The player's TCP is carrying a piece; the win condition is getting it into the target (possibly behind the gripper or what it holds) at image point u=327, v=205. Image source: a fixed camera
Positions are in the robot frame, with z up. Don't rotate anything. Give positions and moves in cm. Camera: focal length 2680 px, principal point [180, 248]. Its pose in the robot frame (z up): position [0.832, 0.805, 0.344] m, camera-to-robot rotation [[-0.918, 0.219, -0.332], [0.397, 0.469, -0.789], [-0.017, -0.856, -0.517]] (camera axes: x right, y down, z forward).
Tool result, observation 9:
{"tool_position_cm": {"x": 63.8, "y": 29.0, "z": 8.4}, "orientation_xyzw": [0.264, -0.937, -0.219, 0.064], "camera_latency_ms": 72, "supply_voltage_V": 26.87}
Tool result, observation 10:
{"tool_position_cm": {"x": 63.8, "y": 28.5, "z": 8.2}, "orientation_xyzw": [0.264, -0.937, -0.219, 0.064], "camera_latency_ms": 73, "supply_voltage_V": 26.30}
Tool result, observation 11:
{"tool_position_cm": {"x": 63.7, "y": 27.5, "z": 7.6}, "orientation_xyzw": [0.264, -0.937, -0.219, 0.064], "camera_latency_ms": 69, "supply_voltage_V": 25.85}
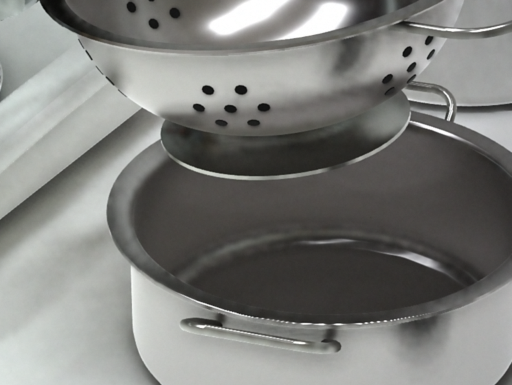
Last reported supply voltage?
25.85 V
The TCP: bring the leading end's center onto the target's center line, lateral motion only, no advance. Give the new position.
{"x": 63.0, "y": 28.3, "z": 7.6}
